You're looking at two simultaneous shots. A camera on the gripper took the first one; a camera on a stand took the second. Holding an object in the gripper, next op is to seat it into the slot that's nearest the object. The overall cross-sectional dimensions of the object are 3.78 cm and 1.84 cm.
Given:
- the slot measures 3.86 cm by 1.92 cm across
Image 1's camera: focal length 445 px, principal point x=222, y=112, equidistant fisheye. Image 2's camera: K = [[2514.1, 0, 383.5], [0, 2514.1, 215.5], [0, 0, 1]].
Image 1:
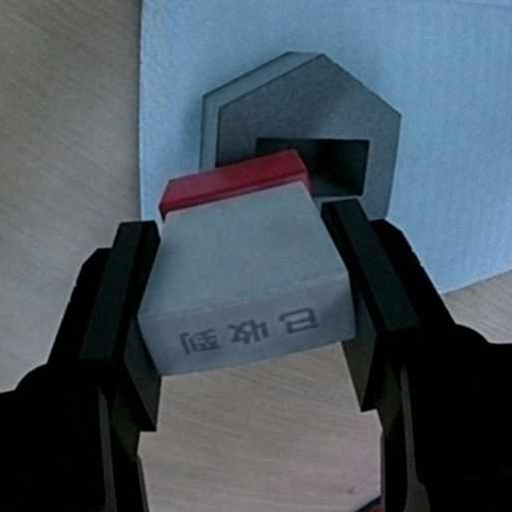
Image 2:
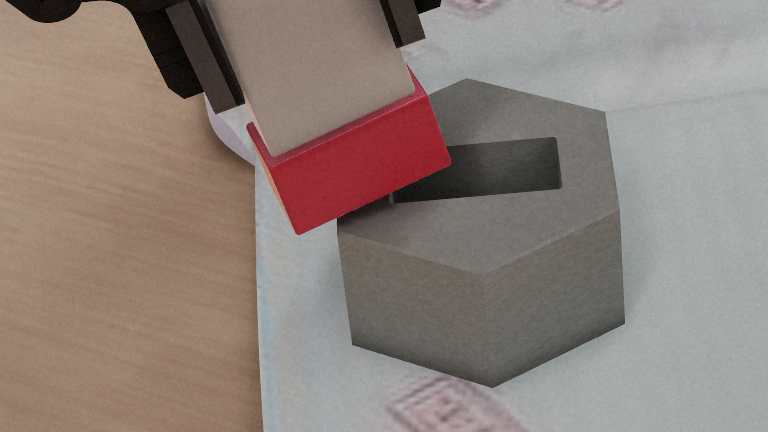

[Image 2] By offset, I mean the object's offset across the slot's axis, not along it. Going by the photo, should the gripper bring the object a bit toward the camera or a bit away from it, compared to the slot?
A bit away from the camera, 5 mm.
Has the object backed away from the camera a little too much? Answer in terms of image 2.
No
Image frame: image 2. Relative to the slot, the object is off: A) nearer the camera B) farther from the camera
A
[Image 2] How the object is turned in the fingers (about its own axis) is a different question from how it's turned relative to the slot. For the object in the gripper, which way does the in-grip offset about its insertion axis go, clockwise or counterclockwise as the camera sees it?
counterclockwise
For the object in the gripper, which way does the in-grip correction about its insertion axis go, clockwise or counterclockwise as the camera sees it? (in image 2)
clockwise
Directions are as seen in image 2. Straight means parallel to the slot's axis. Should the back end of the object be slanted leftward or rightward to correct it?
It should be slanted rightward.
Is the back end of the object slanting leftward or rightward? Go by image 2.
It slants leftward.
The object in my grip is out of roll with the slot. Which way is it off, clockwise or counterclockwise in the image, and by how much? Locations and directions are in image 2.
Counterclockwise, by 18°.
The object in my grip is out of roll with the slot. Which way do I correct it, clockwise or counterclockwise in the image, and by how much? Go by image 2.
Clockwise, by 18°.
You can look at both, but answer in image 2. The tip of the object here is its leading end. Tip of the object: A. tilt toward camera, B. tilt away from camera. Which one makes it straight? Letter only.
A
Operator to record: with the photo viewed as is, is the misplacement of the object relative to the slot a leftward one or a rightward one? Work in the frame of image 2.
Leftward
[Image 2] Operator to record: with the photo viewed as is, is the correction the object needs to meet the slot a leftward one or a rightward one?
Rightward
